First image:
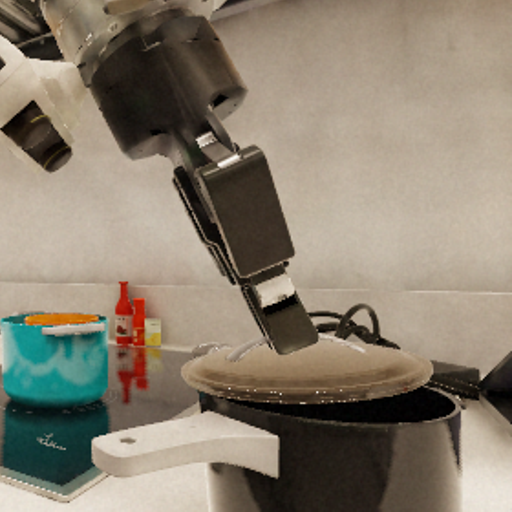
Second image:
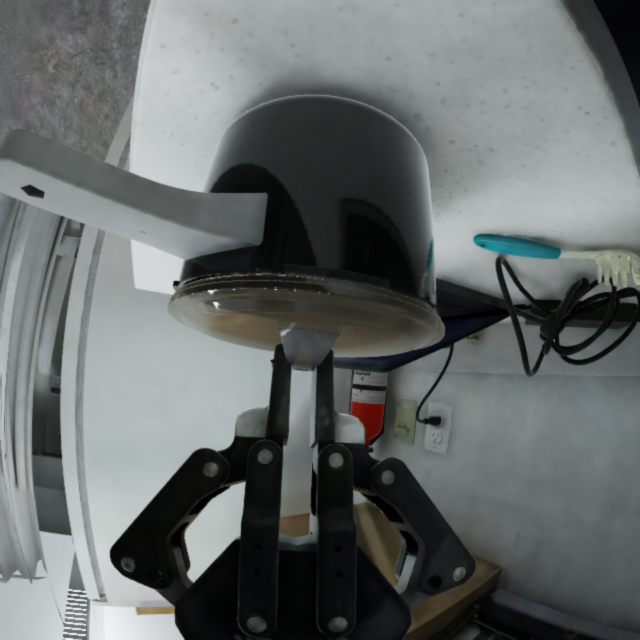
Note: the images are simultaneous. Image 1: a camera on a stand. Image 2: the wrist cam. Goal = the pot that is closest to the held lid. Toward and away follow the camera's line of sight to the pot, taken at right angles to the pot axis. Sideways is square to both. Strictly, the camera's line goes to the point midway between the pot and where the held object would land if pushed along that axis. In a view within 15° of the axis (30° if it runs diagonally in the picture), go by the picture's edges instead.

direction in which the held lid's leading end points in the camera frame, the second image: [0.08, -0.97, 0.23]
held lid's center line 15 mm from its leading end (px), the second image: (302, 357)
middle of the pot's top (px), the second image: (306, 308)
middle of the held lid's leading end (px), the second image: (305, 322)
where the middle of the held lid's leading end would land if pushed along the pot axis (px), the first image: (297, 387)
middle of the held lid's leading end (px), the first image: (296, 373)
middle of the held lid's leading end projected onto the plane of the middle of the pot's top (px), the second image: (307, 305)
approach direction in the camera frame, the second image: [0.09, -0.99, 0.13]
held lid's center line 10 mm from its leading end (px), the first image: (293, 353)

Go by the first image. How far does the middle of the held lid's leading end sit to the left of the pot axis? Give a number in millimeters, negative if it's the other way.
+8

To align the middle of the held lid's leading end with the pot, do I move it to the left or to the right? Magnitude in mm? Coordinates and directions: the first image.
right, 8 mm

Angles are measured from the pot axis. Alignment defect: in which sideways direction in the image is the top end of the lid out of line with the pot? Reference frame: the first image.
Left

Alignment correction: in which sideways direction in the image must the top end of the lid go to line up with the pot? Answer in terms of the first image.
Right
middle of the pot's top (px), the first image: (315, 388)
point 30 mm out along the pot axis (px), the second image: (299, 375)

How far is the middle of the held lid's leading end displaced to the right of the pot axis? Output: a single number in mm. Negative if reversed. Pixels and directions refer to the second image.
0
